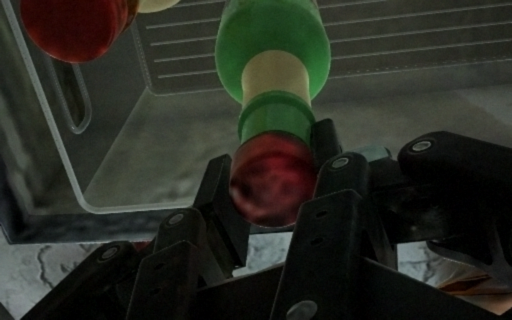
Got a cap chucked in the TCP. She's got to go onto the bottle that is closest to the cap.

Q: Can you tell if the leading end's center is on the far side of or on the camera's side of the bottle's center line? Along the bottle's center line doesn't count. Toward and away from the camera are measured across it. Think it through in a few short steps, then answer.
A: Leading end at [272, 169], bottle at [276, 162]
Gap along the axis ≈ 1.1 mm
Pushed straight on, it lands at [273, 167]
Its miss has a component of 5.2 px away from the camera
Scale that way ≈ 2.91 px/mm
Offset = 5.2 / 2.91 = 1.8 mm
So: Far side
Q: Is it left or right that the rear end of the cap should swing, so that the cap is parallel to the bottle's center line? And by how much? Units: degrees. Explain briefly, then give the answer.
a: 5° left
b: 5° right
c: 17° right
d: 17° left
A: Leading end at [272, 169]
10 mm back along its center line: [274, 187]
If it were straight, that would be at [271, 189]
The difference has a component of 2.9 px right
At about 3.67 px/mm, that's 2.9 / 3.67 = 0.8 mm
Its rear end leans asin(0.8 / 10) = 5° that way, so its leading end points left
So: a
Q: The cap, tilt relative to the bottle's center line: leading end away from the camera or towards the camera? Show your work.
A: Leading end at [272, 169]
10 mm back along its center line: [274, 187]
If it were straight, that would be at [271, 189]
The difference has a component of 1.3 px towards the camera
At about 3.01 px/mm, that's 1.3 / 3.01 = 0.4 mm
Its rear end leans asin(0.4 / 10) = 2° that way, so its leading end points away from the camera
So: Away
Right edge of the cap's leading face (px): [315, 169]
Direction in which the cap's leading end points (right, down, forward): [-0.02, -0.49, 0.87]
